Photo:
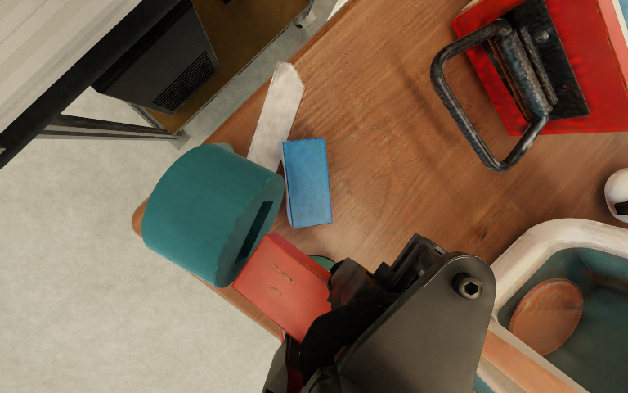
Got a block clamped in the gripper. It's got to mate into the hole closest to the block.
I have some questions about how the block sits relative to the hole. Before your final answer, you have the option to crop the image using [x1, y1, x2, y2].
[150, 190, 340, 380]
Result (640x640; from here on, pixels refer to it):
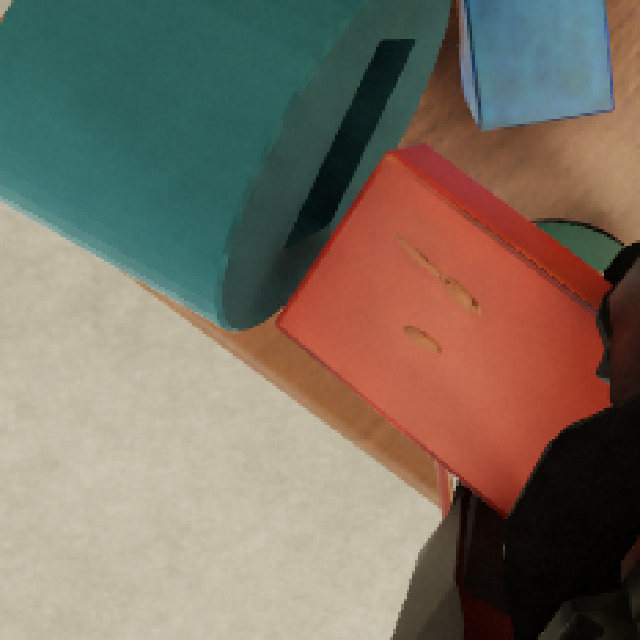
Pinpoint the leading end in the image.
(350, 228)
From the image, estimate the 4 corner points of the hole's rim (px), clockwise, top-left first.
(380, 39), (417, 38), (330, 224), (281, 251)
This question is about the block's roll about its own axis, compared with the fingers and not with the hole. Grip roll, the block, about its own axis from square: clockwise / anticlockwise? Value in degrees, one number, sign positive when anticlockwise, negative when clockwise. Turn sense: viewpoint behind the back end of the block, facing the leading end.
-1
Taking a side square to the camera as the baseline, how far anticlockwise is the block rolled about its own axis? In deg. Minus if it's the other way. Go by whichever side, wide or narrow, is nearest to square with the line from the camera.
22
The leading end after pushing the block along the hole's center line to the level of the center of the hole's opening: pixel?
(316, 210)
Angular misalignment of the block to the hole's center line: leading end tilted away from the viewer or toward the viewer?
away
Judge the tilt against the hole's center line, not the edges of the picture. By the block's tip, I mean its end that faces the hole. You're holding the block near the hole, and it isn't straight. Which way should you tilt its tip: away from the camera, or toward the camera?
toward
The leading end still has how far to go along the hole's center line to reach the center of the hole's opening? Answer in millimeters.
5.4 mm
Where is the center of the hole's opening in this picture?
(353, 138)
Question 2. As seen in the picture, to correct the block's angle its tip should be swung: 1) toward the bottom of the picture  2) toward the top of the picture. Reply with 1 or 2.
1
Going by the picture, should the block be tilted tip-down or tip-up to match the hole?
tip-down
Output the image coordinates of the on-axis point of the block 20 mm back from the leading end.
(464, 318)
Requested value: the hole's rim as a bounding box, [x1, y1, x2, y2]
[281, 38, 417, 251]
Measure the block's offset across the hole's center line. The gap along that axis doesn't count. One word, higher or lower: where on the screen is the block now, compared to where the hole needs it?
lower
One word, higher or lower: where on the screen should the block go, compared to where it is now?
higher
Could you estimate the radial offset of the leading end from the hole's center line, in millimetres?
11.0
